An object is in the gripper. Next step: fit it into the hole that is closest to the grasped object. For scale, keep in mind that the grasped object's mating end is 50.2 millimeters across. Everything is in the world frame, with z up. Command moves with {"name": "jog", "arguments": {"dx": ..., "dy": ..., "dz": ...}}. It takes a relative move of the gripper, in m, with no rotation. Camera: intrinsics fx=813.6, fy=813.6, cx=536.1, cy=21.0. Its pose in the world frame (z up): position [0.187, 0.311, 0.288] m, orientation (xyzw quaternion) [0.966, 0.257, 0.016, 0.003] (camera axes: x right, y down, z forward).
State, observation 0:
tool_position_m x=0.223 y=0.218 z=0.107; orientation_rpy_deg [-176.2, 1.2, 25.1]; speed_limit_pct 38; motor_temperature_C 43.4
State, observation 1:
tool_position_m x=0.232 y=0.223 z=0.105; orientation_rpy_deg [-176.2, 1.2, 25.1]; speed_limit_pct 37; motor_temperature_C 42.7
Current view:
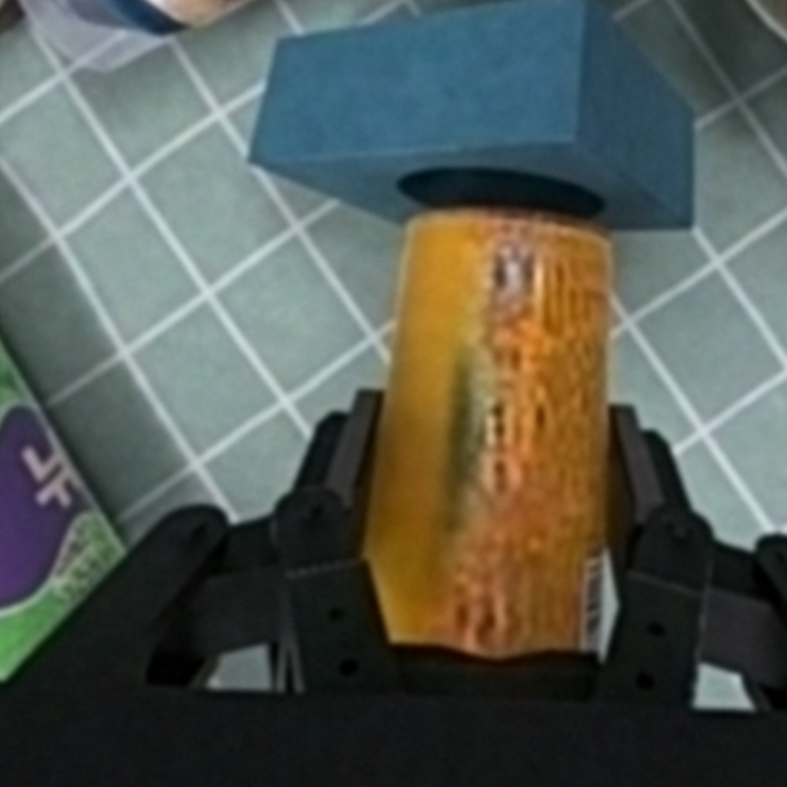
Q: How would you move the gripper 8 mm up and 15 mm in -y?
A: {"name": "jog", "arguments": {"dx": 0.000, "dy": -0.015, "dz": 0.008}}
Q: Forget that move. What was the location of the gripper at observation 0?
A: x=0.223 y=0.218 z=0.107
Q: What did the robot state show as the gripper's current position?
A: x=0.232 y=0.223 z=0.105
